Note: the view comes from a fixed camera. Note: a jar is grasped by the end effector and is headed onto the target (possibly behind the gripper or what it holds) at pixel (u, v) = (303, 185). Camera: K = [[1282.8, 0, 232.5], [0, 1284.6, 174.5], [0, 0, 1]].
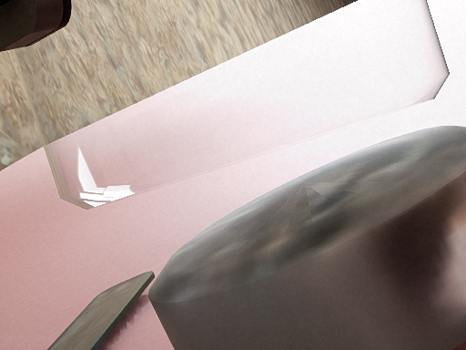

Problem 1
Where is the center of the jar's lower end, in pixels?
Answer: (260, 154)
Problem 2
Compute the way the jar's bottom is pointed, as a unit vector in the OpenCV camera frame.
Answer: [0.30, 0.95, 0.02]
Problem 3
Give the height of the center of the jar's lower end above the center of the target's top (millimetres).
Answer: 8.0
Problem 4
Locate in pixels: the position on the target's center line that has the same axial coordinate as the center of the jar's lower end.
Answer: (284, 146)
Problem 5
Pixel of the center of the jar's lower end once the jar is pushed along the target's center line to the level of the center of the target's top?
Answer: (278, 192)
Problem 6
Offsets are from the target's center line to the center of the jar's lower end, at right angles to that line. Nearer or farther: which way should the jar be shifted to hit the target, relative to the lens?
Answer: Nearer
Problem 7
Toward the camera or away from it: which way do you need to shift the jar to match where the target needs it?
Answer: Toward
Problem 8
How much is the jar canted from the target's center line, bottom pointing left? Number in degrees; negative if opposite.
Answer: +8
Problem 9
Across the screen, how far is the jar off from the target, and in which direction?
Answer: 4.8 mm to the left
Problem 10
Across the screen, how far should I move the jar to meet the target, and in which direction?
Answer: 4.8 mm to the right
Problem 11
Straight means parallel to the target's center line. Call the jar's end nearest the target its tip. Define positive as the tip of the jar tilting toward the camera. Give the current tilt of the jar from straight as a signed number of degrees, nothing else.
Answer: 6
